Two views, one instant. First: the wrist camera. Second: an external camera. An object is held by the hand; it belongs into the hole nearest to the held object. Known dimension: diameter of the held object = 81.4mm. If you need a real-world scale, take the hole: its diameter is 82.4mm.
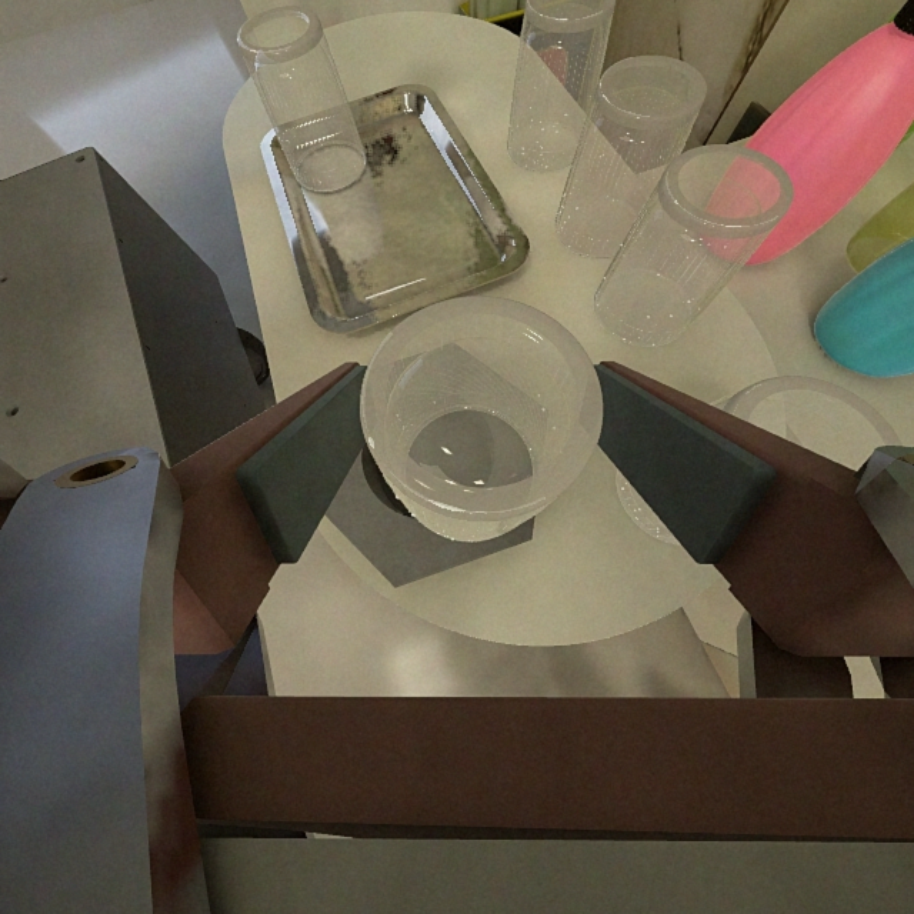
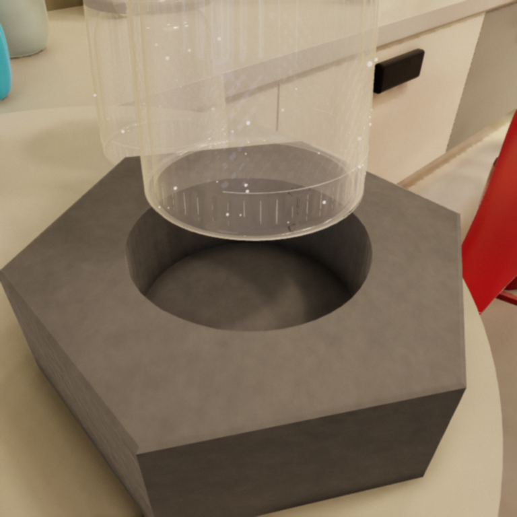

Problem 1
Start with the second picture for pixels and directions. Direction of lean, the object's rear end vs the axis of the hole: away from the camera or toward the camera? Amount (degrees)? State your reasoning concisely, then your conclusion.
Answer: Leading end at [254, 182]
50 mm back along its center line: [254, 39]
If it were straight, that would be at [256, 41]
The difference has a component of 2.6 px away from the camera
At about 0.92 px/mm, that's 2.6 / 0.92 = 2.8 mm
Its rear end leans asin(2.8 / 50) = 3° that way, so its leading end points toward the camera
Final answer: away, 3°
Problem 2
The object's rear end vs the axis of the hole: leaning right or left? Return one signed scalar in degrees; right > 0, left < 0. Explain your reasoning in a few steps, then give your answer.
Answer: Leading end at [254, 182]
50 mm back along its center line: [254, 39]
If it were straight, that would be at [256, 41]
The difference has a component of 2.1 px left
At about 3.19 px/mm, that's 2.1 / 3.19 = 0.7 mm
Its rear end leans asin(0.7 / 50) = 1° that way, so its leading end points right
Final answer: -1
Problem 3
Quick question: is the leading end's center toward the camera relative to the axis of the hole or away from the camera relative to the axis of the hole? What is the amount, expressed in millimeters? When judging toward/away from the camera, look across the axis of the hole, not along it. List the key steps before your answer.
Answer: The second picture: leading end at [254, 182], hole at [249, 239]
The first picture: leading end at [468, 469], hole at [427, 450]
Let g be the gap along the axis, d the offset away from the second picture's camera, and s the offset to the right in the second picture
s ≈ 1.8 mm
In the second picture it looks 21.6 mm out along the axis: 0.8 g + 0.61 d = 21.6
In the first picture it looks -20.4 mm out along the axis: 0.34 g - 0.74 d - 0.58 s = -20.4
Solving: g = 5.2 mm, d = 28.6 mm
Final answer: away, 28.6 mm
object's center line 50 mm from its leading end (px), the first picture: [473, 441]
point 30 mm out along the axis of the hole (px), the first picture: [418, 433]
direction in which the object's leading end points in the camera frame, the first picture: [0.00, 0.27, 0.96]
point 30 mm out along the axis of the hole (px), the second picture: [249, 159]
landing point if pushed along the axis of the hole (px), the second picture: [254, 194]
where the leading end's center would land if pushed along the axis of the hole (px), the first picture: [469, 471]
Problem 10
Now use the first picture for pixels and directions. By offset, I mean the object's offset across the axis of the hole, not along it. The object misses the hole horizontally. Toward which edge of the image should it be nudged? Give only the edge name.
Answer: left
